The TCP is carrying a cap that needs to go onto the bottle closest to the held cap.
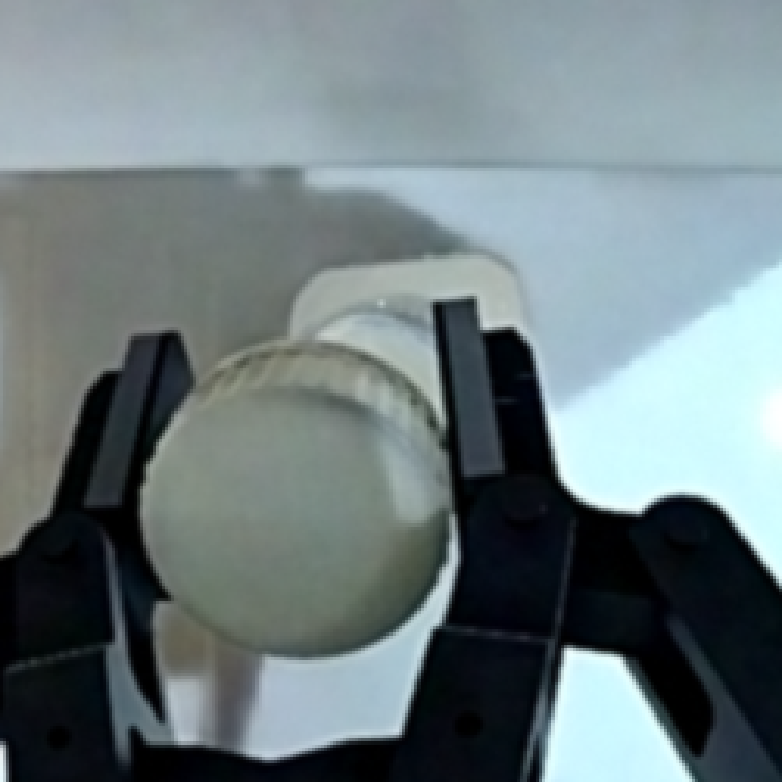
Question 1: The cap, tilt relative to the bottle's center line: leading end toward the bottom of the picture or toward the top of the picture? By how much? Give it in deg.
10.2° up
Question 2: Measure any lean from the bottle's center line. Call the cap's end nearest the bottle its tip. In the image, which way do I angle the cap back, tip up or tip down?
Tip down
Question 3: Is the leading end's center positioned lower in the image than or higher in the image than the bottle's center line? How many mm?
2.1 mm lower
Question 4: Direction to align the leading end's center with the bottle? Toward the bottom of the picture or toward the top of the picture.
up
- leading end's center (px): (309, 475)
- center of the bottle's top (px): (367, 424)
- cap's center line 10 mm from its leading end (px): (300, 504)
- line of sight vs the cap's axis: 24.0°
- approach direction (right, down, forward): [0.21, -0.02, 0.98]
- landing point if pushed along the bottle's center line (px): (347, 435)
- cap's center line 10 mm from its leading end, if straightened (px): (294, 491)
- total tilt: 11.5°
